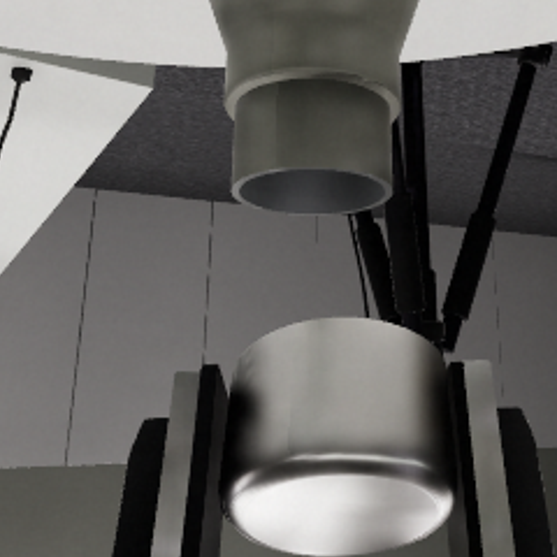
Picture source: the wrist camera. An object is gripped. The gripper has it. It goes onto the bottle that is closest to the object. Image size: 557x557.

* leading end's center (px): (341, 374)
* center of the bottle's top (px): (312, 194)
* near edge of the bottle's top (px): (311, 166)
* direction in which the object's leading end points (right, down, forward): [-0.05, -0.69, 0.72]
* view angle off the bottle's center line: 72°
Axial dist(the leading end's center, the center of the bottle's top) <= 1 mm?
no
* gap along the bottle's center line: 35.1 mm
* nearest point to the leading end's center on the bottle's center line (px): (310, 374)
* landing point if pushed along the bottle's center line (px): (341, 193)
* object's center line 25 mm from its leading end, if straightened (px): (341, 522)
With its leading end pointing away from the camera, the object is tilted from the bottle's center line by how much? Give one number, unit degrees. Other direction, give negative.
28
